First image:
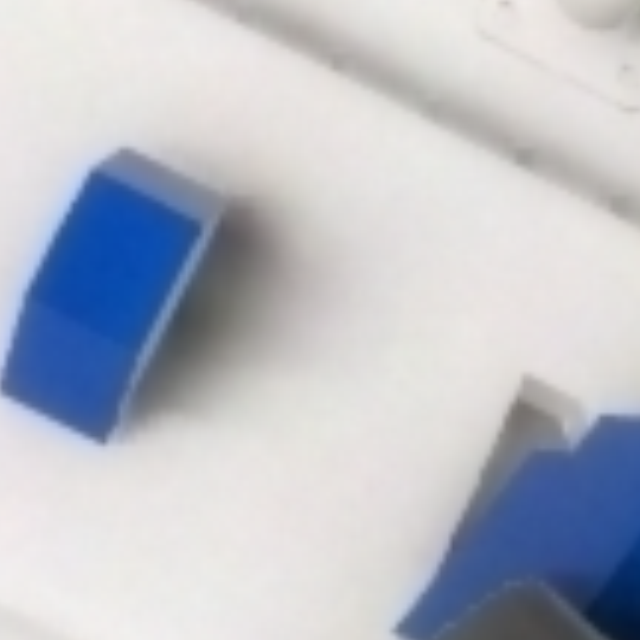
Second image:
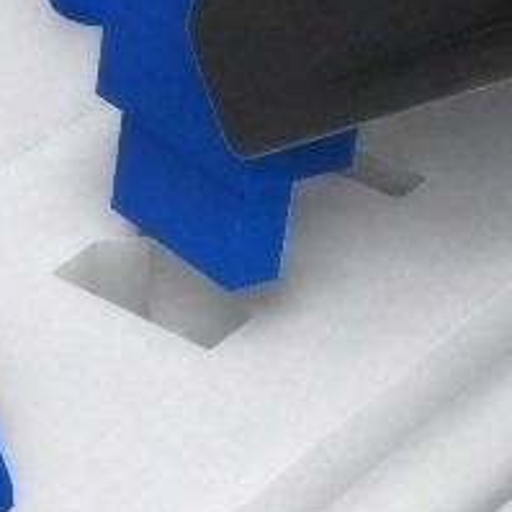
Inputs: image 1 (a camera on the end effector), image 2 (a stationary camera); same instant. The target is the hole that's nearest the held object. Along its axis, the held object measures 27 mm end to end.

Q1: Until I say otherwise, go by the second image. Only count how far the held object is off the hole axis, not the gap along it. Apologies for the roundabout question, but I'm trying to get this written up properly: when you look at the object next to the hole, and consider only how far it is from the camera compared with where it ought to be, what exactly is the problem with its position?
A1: It's too close to the camera
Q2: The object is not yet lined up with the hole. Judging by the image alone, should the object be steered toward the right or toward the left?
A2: Toward the left
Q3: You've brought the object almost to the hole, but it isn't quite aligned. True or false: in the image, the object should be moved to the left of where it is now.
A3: True
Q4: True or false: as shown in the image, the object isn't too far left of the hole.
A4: True
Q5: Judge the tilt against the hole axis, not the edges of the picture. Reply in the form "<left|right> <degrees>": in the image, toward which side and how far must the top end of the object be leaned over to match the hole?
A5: left 7
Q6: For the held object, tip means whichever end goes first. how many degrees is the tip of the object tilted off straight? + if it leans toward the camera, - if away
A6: +7°
